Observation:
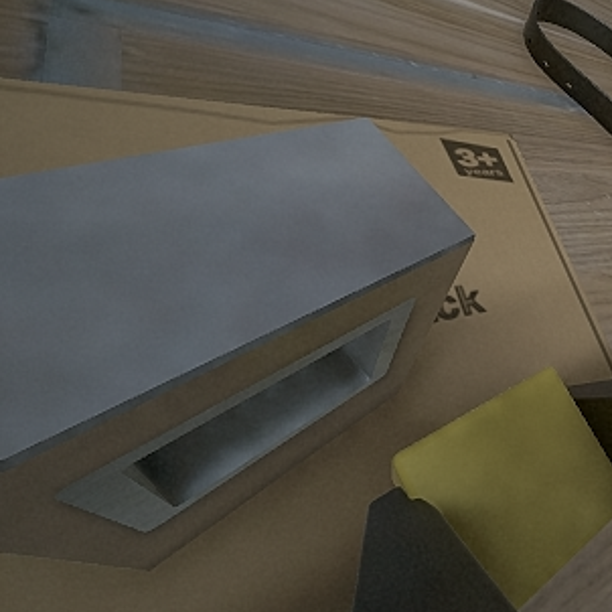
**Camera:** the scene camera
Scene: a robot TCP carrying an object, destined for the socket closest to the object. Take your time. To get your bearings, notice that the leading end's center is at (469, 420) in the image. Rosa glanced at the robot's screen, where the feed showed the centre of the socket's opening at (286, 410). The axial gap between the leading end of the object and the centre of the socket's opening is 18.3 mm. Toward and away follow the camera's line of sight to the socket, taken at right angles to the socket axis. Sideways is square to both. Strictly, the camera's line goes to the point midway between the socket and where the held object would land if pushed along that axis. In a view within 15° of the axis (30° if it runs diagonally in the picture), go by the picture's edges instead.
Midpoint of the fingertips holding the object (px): (474, 473)
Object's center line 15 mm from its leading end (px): (513, 499)
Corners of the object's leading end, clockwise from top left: (389, 456), (553, 362), (518, 398), (389, 475)
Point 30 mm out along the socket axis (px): (431, 565)
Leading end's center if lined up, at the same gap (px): (375, 505)
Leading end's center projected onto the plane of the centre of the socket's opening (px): (397, 342)
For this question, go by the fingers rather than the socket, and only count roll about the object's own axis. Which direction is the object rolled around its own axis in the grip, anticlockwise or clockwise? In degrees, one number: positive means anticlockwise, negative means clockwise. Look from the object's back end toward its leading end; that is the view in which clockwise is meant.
8
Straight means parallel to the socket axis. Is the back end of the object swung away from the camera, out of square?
No
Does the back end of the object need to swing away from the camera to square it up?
Yes
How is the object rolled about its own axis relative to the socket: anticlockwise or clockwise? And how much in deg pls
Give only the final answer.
8° anticlockwise
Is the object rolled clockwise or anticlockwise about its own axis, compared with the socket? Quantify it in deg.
8° anticlockwise
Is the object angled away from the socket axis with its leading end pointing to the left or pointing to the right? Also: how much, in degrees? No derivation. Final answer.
13° right
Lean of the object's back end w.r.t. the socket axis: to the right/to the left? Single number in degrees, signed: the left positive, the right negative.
13
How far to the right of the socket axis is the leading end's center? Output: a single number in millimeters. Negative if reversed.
16
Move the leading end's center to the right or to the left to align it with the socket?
Left
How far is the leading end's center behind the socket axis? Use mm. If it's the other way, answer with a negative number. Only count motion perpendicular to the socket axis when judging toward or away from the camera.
4
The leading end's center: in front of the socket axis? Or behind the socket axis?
Behind
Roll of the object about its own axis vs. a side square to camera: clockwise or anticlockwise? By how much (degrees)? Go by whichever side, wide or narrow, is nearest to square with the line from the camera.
11° clockwise
